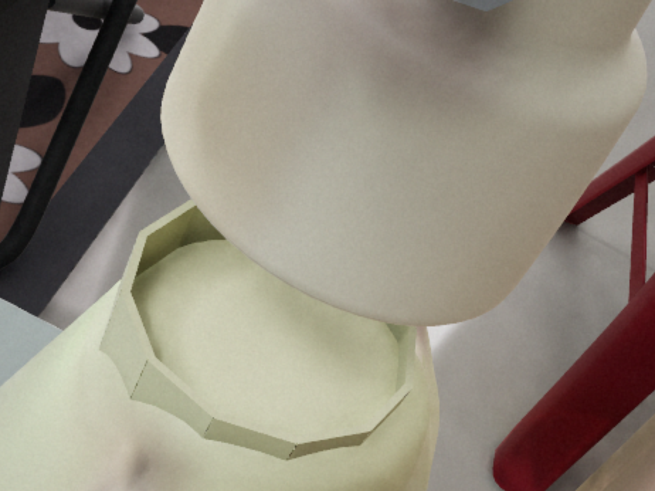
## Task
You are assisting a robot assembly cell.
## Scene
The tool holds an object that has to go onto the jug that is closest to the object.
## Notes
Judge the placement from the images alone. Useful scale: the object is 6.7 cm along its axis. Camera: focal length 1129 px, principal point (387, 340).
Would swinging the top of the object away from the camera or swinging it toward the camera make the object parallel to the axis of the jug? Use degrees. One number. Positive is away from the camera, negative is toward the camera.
-4
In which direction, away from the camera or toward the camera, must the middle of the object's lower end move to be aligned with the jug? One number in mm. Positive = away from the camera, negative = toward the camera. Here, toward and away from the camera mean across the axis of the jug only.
0
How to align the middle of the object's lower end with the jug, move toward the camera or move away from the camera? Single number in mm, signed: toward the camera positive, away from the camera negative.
0
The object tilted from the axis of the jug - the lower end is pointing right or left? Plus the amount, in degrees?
left, 1°
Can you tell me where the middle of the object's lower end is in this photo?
(349, 178)
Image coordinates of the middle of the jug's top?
(277, 310)
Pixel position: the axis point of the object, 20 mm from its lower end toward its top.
(411, 71)
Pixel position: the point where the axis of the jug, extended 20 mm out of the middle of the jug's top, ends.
(320, 230)
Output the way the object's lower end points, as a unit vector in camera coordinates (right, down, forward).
[-0.44, 0.63, 0.64]
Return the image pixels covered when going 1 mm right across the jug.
6.1
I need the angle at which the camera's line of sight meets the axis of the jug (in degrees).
44°
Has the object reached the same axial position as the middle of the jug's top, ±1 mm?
no
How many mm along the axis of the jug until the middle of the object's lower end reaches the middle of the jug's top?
31 mm
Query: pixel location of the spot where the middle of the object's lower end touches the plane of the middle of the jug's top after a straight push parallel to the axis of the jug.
(277, 309)
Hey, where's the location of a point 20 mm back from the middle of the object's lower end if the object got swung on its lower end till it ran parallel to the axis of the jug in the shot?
(405, 75)
